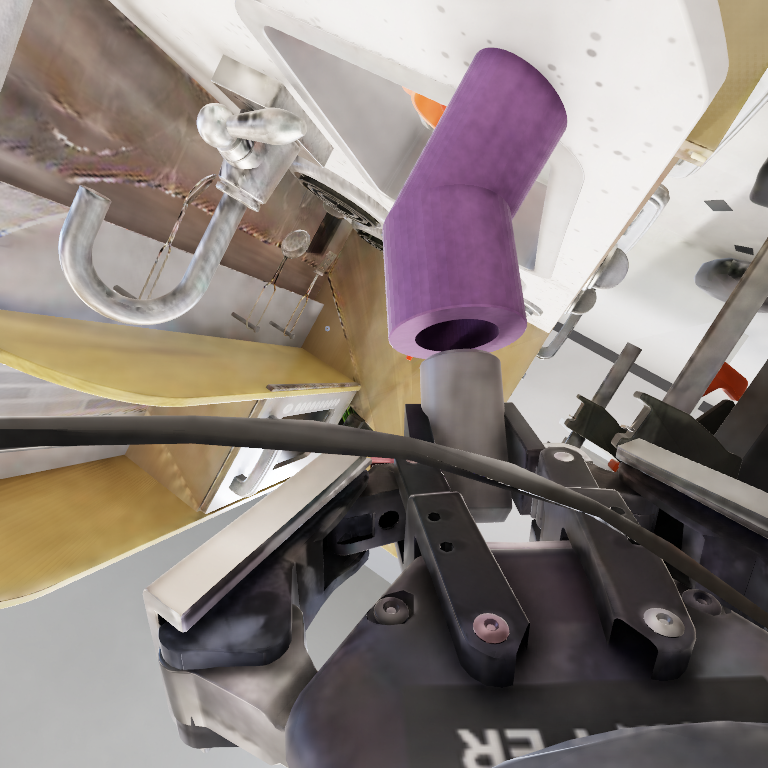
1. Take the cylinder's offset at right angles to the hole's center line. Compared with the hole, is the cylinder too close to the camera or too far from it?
Too far
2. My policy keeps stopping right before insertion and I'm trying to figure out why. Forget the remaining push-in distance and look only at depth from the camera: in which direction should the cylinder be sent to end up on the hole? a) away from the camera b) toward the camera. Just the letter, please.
b
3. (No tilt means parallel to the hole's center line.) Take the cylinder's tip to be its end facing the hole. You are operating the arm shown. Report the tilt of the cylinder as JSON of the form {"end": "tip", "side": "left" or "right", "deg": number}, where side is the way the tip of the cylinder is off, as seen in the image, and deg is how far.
{"end": "tip", "side": "right", "deg": 2}
